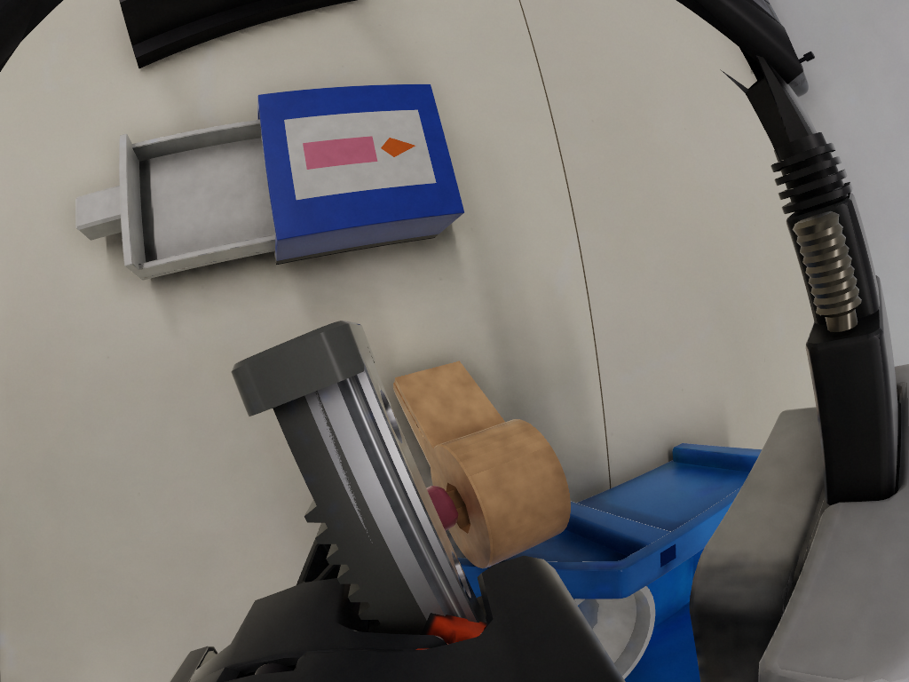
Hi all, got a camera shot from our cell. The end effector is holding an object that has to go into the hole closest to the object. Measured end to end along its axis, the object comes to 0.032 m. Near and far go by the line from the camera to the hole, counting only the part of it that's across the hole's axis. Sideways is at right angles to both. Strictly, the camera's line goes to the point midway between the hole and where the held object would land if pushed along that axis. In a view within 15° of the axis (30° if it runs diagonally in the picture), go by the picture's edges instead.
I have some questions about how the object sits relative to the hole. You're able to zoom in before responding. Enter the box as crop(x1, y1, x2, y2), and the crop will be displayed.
crop(380, 410, 520, 550)
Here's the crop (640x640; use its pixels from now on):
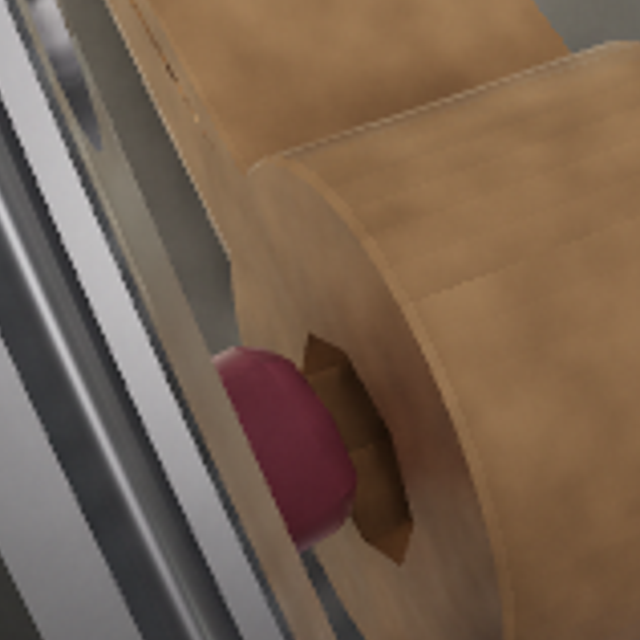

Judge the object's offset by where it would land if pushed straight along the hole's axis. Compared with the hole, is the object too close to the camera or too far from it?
Too close

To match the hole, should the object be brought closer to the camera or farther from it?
Farther

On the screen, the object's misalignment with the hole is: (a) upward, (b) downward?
(a) upward

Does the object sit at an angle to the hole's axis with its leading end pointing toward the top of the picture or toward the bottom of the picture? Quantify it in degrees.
9° up

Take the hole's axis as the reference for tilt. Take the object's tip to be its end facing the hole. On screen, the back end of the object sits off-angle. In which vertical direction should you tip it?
Up
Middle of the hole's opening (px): (354, 449)
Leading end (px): (309, 425)
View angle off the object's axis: 74°
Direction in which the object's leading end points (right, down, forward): [0.83, -0.35, 0.44]
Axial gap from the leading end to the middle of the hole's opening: 3 mm
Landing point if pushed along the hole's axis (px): (346, 411)
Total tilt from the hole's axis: 9°
